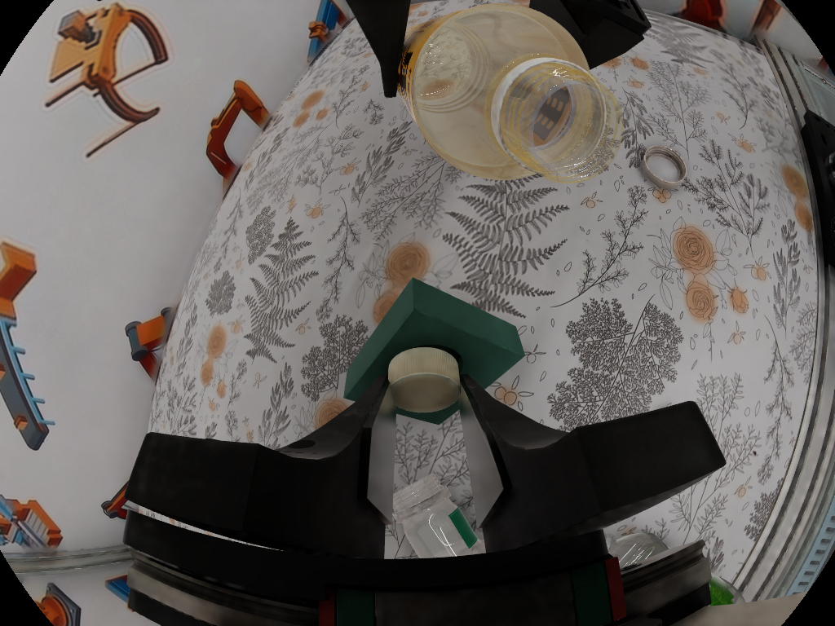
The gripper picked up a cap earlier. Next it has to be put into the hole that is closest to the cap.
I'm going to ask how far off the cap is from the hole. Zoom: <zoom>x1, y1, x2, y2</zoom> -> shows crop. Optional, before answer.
<zoom>340, 290, 500, 450</zoom>
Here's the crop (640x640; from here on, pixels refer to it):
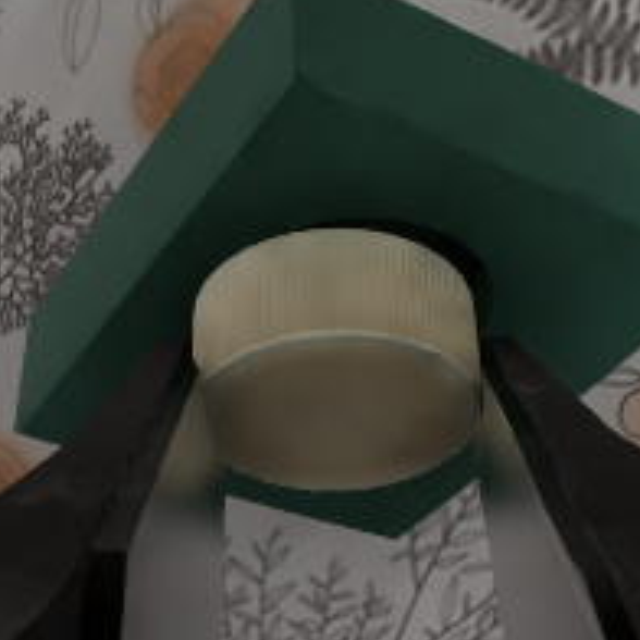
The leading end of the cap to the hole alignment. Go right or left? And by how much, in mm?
2.7 mm right
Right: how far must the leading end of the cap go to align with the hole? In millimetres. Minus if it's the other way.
+2.7
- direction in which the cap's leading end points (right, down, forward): [-0.01, -0.68, 0.73]
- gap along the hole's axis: 4.6 mm
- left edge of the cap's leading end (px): [195, 324]
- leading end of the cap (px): [334, 319]
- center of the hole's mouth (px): [357, 309]
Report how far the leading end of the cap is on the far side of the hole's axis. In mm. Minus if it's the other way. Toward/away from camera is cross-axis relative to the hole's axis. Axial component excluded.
-4.3
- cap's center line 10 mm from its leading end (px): [336, 394]
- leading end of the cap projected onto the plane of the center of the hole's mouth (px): [332, 286]
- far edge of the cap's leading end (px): [339, 396]
